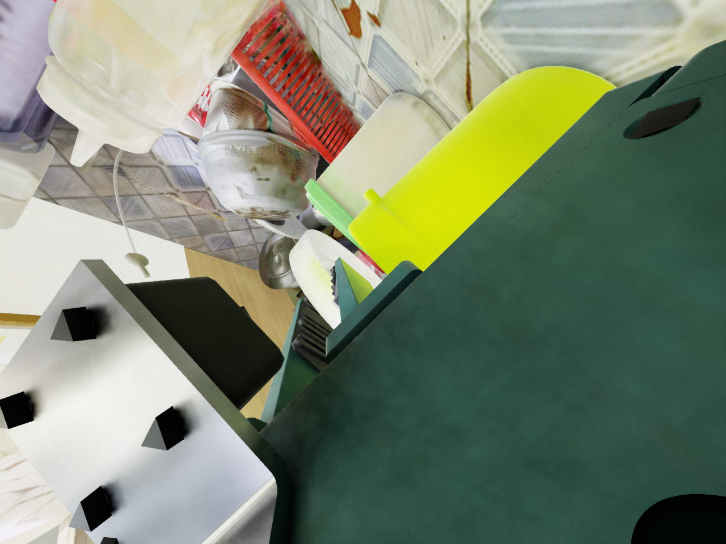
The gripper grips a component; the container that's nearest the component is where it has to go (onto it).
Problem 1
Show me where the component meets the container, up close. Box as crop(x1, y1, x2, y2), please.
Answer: crop(240, 160, 510, 430)
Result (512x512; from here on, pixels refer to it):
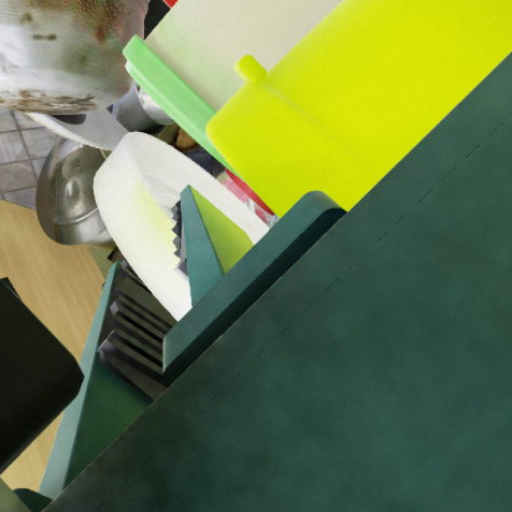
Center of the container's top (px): [315, 233]
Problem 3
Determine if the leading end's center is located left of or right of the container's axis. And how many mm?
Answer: 16 mm left
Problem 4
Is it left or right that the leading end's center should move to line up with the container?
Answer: Right
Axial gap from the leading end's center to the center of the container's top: 19 mm
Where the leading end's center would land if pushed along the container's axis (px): [286, 206]
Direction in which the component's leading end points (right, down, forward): [0.69, -0.71, -0.17]
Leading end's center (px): [253, 240]
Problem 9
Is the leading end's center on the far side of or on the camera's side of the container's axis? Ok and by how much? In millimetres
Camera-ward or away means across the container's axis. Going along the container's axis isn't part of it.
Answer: Hard to tell from this view: probably between 11 mm to the camera's side and 13 mm to the far side. I'd look again from closer, or from another side.
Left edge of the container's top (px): [210, 131]
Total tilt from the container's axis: 1°
